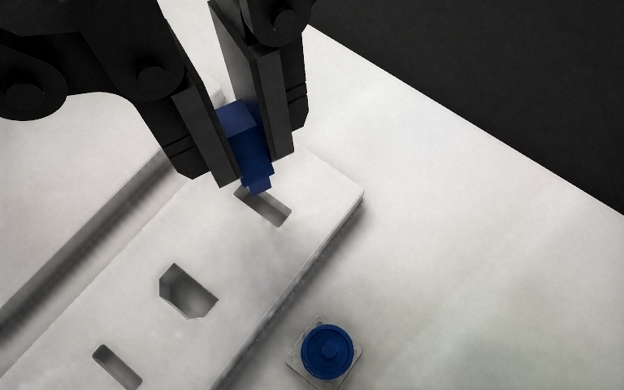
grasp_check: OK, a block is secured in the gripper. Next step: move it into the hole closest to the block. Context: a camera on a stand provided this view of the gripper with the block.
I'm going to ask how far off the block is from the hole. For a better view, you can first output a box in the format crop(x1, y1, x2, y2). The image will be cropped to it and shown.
crop(150, 70, 330, 250)
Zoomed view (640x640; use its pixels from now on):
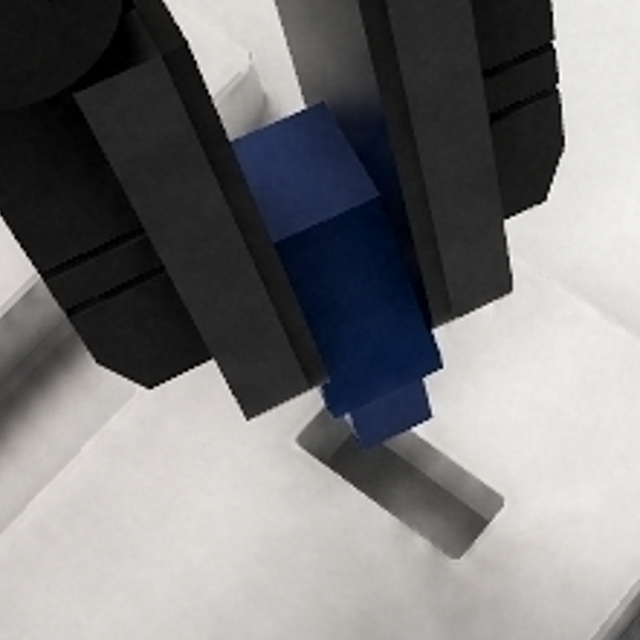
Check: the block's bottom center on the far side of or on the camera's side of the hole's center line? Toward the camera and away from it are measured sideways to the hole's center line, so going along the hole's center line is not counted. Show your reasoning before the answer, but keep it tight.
Bottom at (353, 351), hole at (400, 470)
Gap along the axis ≈ 14.6 mm
Pushed straight in, it lands at (371, 418)
Its miss has a component of 58.0 px away from the camera
Scale that way ≈ 9.86 px/mm
Offset = 58.0 / 9.86 = 5.9 mm
So: far side
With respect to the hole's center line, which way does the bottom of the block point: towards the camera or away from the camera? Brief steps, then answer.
If it were straight, the block would be seen about 26° from end-on
It's seen about 31° from end-on
Its tail end leans 31 - 26 = 5° away from the camera, so its bottom points towards the camera
So: towards
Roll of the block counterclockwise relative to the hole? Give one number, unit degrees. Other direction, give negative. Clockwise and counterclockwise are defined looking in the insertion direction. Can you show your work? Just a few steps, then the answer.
Across its bottom, its midline runs from (318, 368) to (387, 335)
Matched to the hole, that would run from (328, 378) to (377, 325)
So it's rolled about 25° clockwise
So: -25
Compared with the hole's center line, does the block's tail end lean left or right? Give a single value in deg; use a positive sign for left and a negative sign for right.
1
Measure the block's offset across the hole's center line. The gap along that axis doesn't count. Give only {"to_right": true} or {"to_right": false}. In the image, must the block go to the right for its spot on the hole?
{"to_right": true}
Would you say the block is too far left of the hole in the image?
Yes
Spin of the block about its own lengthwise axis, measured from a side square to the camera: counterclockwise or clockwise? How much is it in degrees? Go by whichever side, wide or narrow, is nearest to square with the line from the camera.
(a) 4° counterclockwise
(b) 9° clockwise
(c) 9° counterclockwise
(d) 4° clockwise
c
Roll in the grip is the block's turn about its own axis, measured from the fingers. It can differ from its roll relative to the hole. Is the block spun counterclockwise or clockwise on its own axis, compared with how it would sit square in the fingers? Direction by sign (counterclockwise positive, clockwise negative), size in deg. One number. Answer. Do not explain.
-1
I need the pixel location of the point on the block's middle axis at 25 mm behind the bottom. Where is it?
(297, 180)
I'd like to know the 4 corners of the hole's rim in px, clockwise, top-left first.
(345, 382), (508, 500), (456, 562), (293, 441)
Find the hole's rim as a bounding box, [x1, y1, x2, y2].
[293, 382, 508, 562]
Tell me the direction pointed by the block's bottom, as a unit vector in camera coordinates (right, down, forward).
[0.03, 0.43, 0.90]
